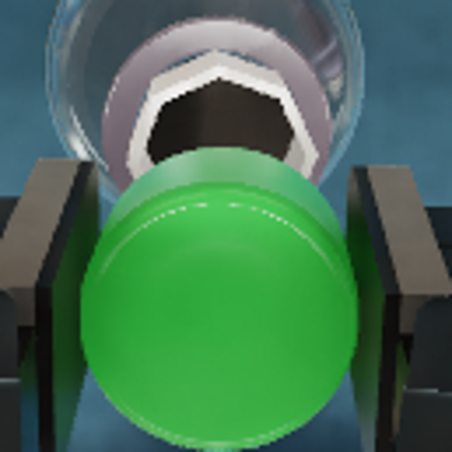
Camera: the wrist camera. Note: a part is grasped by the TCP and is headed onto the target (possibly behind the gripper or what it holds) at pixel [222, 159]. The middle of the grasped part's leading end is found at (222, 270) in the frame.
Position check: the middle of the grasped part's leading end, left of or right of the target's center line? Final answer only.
left

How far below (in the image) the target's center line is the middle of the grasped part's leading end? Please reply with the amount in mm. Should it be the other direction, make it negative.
10

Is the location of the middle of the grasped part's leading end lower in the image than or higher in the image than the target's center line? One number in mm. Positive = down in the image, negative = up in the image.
10

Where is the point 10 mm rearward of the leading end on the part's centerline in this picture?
(220, 296)

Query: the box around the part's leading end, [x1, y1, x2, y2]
[97, 148, 347, 388]

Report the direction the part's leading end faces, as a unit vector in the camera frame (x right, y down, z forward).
[0.01, -0.18, 0.98]

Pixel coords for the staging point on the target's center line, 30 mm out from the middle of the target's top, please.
(234, 216)

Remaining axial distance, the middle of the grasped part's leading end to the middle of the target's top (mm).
Hard to tell when looking along the axis: roughly 5 to 24 mm. A side view would settle it.

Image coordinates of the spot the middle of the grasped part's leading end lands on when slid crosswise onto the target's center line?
(229, 190)

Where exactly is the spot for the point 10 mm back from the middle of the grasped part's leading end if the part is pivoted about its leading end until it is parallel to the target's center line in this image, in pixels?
(226, 295)

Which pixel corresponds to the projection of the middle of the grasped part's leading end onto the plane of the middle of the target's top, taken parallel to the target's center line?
(217, 232)

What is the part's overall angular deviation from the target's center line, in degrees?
4
